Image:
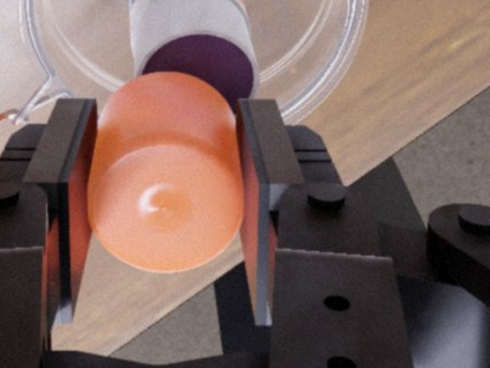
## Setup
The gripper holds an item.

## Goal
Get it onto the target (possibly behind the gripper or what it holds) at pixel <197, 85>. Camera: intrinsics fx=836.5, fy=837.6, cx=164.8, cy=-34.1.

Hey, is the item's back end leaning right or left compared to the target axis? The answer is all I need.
left

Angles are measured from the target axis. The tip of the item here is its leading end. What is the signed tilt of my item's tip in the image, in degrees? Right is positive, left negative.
3°

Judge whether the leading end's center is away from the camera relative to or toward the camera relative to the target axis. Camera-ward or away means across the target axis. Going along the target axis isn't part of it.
away

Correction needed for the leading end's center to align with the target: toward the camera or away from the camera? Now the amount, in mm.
6.0 mm toward

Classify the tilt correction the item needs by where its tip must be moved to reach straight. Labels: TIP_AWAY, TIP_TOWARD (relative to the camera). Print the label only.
TIP_TOWARD
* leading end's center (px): (167, 135)
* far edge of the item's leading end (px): (174, 196)
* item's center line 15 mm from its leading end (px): (166, 176)
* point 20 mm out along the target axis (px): (207, 146)
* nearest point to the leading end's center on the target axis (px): (200, 105)
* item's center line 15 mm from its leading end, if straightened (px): (171, 185)
